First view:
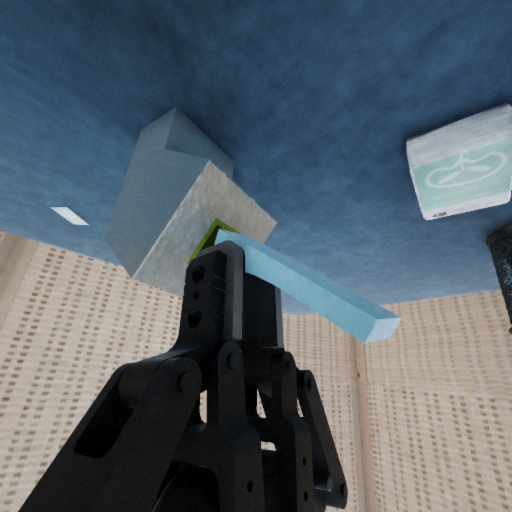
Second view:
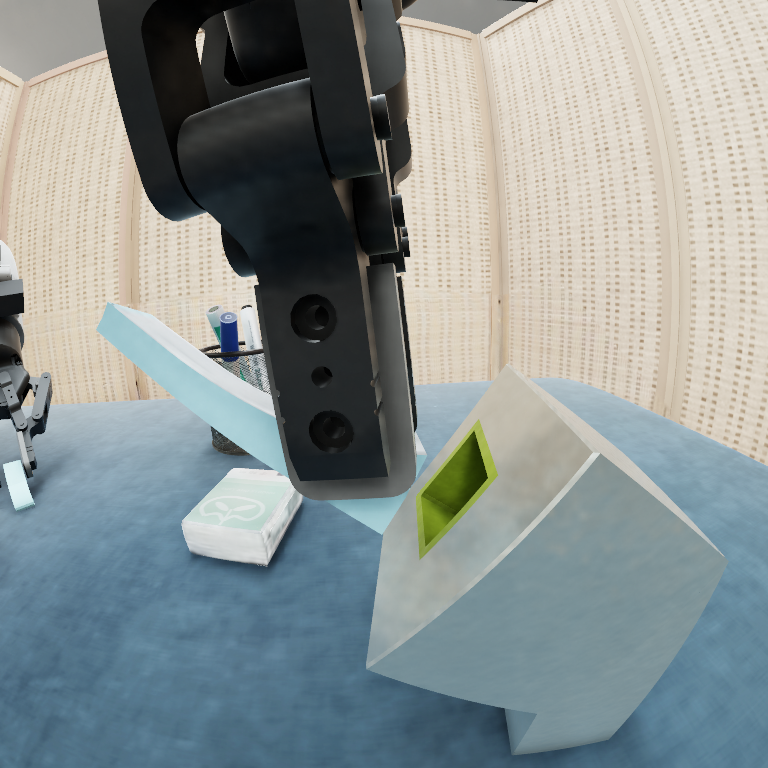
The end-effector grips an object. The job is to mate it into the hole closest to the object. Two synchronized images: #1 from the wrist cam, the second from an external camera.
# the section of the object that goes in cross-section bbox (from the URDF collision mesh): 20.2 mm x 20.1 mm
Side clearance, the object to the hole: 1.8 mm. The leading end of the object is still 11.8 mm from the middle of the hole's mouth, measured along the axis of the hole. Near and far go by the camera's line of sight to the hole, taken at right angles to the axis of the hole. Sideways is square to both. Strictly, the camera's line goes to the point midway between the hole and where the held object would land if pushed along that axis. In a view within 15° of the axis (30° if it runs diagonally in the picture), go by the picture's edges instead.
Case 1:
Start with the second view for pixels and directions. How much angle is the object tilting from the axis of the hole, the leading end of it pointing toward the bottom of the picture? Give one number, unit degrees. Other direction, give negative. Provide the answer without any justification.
-1

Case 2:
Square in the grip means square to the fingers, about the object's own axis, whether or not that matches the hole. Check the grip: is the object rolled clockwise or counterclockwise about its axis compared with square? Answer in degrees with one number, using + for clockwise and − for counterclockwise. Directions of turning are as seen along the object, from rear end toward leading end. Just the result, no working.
-11

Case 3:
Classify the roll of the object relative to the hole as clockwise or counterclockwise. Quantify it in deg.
Counterclockwise, 14 degrees

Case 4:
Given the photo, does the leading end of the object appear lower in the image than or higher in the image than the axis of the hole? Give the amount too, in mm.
Lower, 5.0 mm

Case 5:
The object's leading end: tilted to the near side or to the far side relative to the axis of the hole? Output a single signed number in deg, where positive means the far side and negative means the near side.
-1

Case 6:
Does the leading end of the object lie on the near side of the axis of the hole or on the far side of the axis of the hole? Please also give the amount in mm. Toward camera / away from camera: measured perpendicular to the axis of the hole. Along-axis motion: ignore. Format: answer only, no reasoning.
Near side, 4.7 mm

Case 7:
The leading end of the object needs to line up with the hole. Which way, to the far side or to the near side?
Far side

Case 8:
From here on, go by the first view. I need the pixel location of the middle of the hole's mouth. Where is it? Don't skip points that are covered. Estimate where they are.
[221, 251]

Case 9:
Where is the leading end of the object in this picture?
[228, 250]

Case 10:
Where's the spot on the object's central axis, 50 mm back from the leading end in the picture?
[310, 299]

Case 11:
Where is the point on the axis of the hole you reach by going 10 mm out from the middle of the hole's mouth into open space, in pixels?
[232, 258]

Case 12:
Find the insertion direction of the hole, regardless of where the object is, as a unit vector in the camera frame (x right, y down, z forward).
[-0.61, -0.36, 0.71]

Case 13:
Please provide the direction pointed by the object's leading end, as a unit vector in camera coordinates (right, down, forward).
[-0.63, -0.35, 0.70]

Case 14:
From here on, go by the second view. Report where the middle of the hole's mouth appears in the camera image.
[449, 487]

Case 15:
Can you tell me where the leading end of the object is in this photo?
[401, 485]

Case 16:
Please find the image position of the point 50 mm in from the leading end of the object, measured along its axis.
[205, 363]

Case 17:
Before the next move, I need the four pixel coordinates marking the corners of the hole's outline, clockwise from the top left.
[473, 429], [490, 475], [421, 551], [420, 495]

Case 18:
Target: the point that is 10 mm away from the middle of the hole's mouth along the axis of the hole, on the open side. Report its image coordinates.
[415, 467]

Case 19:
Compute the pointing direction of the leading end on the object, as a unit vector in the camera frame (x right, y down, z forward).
[0.85, 0.52, 0.07]

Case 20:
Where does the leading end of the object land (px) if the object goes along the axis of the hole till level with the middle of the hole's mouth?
[445, 510]

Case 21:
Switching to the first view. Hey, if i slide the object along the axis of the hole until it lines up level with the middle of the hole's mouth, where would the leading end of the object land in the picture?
[215, 242]

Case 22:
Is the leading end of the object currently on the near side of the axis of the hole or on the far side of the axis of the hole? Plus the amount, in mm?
Near side, 6.5 mm

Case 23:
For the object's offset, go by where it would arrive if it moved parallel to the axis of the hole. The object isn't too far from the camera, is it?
No, it isn't.
